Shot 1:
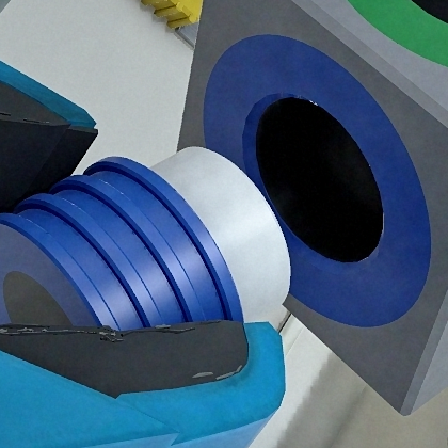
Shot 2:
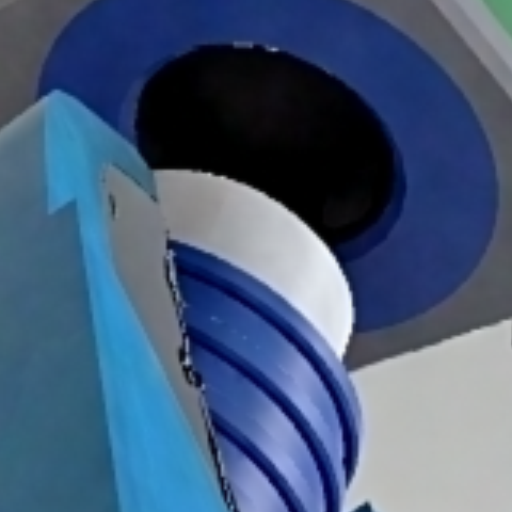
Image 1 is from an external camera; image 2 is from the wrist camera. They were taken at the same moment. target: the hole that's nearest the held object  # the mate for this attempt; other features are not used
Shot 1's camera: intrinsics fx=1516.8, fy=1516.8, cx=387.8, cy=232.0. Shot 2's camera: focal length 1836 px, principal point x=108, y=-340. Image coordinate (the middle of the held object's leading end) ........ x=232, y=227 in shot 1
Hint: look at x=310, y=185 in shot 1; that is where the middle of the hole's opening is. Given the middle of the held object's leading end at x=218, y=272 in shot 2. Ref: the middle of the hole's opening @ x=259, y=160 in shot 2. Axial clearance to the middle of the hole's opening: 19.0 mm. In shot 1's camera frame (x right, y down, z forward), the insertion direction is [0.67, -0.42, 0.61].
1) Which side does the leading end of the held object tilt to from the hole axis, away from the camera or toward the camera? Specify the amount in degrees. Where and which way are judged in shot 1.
4.1 degrees toward
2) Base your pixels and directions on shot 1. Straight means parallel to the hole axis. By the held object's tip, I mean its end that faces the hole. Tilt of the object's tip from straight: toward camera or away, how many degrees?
Toward, 4.1°
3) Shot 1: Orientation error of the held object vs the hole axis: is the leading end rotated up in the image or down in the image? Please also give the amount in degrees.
0.6 degrees up
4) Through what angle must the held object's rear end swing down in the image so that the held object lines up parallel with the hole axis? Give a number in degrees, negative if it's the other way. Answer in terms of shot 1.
-0.6
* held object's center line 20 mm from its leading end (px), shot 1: x=141, y=281
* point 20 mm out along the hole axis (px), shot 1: x=230, y=231
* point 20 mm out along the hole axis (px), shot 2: x=218, y=281
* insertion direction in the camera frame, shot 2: [0.30, -0.46, 0.84]
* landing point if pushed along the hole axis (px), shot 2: x=257, y=157
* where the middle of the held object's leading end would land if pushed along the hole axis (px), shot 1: x=309, y=183
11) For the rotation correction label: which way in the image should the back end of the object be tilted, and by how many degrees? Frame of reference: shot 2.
Right, 3.6°
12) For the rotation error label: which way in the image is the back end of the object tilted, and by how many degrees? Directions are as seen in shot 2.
Left, 3.6°
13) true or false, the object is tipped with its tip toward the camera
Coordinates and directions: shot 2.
true
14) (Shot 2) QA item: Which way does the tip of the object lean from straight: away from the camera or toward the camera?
The tip leans 2.1° toward the camera.
